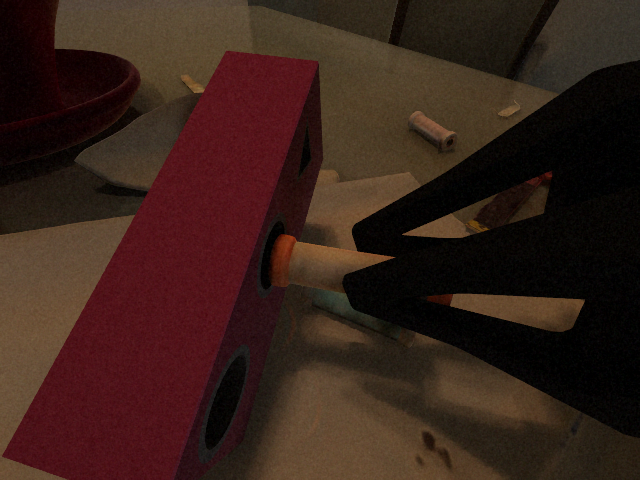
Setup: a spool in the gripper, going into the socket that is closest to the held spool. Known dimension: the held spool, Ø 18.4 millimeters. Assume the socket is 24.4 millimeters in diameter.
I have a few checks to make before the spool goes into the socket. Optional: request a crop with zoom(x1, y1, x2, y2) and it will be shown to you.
zoom(230, 180, 370, 320)
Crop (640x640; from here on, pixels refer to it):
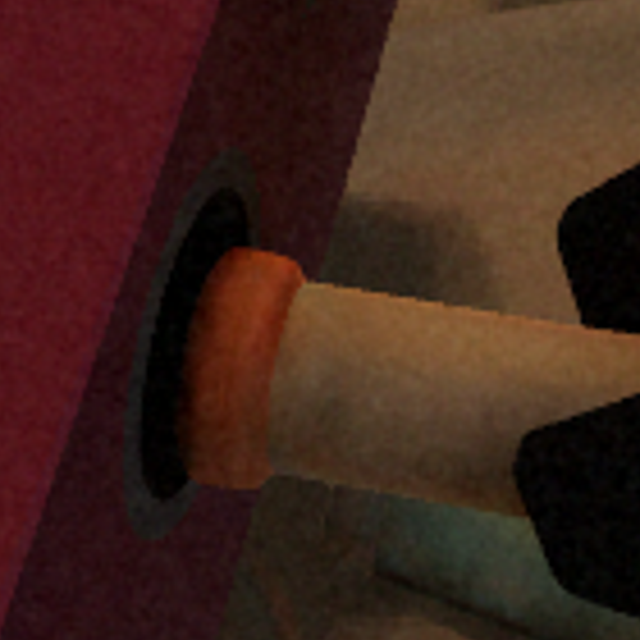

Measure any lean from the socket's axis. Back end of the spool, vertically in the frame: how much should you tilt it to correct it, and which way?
2°, down

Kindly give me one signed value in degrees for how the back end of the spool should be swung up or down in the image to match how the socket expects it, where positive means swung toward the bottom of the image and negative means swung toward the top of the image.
+2°

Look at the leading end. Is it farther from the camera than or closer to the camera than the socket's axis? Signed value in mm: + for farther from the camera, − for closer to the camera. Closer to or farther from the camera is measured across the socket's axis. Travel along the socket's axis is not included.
1.6

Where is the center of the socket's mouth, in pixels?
(200, 343)

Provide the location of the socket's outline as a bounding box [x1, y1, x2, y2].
[139, 188, 249, 500]

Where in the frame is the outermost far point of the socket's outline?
(238, 352)

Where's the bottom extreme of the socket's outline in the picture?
(164, 501)

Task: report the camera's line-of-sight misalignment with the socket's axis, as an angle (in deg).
74

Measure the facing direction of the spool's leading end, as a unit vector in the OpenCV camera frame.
[-0.98, -0.15, 0.13]

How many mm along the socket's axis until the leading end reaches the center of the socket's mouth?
0.6 mm

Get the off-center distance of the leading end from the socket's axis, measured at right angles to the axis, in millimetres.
2.1
